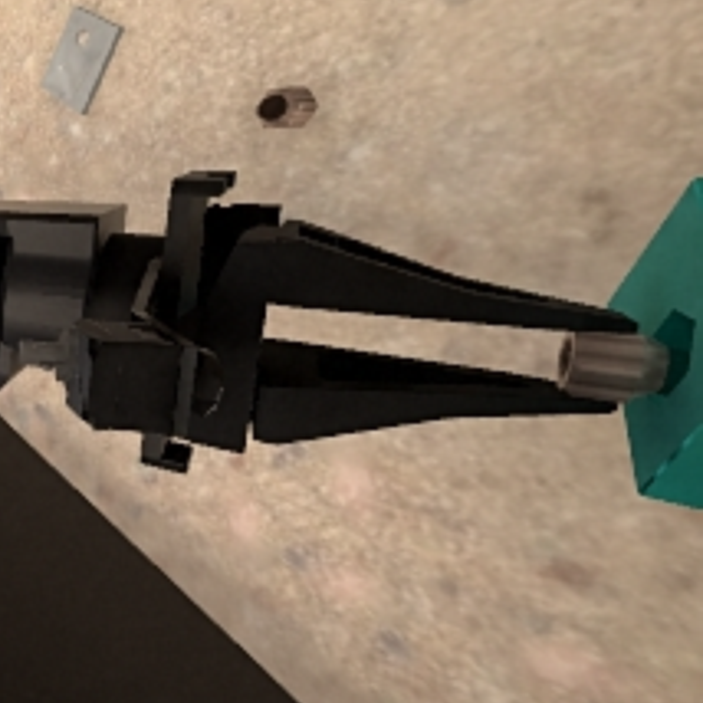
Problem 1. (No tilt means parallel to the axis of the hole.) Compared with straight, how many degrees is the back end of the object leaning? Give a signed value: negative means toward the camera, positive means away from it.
+5.3°
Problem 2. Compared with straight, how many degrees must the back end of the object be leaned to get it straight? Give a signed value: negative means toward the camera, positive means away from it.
-5.3°
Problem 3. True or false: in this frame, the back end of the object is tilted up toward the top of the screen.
False
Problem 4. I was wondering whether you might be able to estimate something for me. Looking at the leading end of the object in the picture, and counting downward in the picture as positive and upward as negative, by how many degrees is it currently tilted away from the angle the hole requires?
-4.3°
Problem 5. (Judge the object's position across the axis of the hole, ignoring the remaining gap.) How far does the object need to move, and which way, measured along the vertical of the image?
3.2 mm toward the top
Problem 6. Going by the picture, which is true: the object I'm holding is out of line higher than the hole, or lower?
lower
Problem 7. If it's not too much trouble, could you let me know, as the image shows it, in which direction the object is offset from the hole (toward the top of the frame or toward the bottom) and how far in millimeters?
Toward the bottom of the frame, 3.2 mm
